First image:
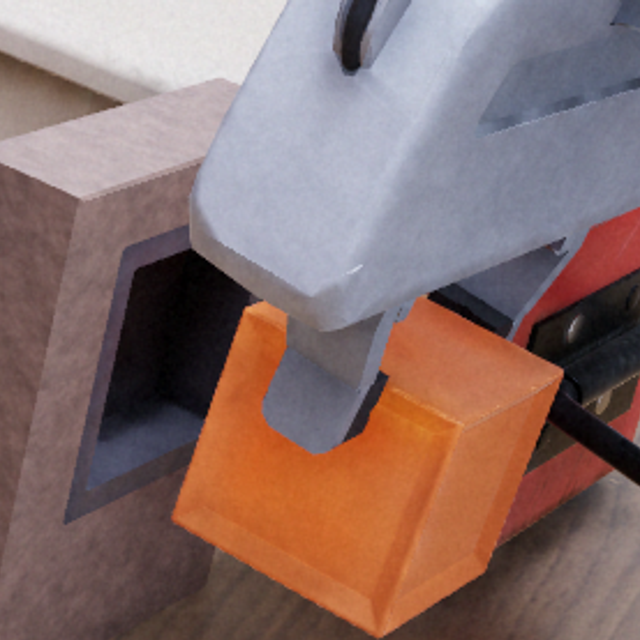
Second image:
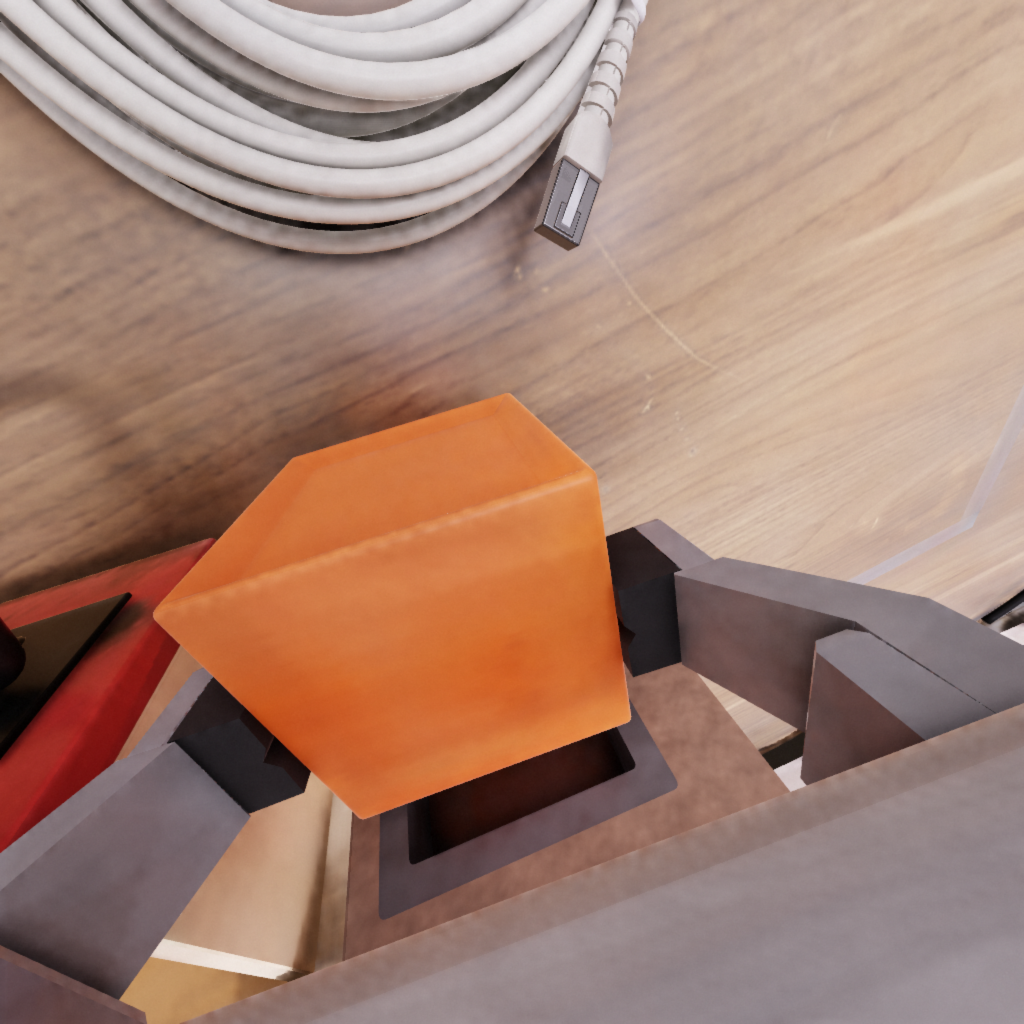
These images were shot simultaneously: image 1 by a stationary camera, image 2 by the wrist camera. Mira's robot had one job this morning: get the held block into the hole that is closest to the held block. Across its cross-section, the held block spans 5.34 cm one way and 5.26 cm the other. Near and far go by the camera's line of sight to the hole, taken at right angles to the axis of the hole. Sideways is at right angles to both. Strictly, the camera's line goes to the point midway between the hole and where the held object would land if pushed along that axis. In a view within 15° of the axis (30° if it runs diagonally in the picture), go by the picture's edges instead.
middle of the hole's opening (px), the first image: (178, 352)
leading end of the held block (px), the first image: (265, 388)
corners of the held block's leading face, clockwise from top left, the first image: (243, 305), (359, 261), (285, 463), (167, 521)
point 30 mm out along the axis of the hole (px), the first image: (291, 404)
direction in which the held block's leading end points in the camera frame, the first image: [-0.83, -0.44, 0.34]
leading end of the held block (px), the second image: (481, 659)
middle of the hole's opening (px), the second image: (498, 704)
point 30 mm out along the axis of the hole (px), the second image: (472, 639)
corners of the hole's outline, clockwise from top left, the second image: (401, 659), (553, 604), (637, 767), (409, 866)
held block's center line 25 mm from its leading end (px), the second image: (448, 584)
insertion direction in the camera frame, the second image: [0.19, 0.81, 0.56]
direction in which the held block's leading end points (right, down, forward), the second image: [0.24, 0.83, 0.50]
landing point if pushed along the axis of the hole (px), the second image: (500, 707)
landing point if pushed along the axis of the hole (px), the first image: (179, 348)
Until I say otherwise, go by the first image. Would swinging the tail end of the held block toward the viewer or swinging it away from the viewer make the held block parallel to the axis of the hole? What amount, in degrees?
4 deg toward
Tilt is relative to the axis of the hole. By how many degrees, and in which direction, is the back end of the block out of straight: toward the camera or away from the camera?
4°, away from the camera
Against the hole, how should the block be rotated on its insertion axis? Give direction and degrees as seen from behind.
Anticlockwise 3°
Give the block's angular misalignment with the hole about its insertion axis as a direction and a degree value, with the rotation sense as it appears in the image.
clockwise 3 deg
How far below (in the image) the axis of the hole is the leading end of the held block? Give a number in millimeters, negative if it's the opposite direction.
-0.8
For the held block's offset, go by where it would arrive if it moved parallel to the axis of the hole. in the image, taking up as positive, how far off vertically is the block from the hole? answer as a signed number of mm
+0.8 mm
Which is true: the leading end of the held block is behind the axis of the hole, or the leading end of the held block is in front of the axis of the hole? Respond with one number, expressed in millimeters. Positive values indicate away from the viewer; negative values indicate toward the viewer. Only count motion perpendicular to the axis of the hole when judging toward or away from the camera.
-0.7
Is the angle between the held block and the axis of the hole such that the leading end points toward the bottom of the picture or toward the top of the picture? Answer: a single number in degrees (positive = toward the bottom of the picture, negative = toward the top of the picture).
-3
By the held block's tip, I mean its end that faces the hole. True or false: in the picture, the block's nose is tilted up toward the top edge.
True
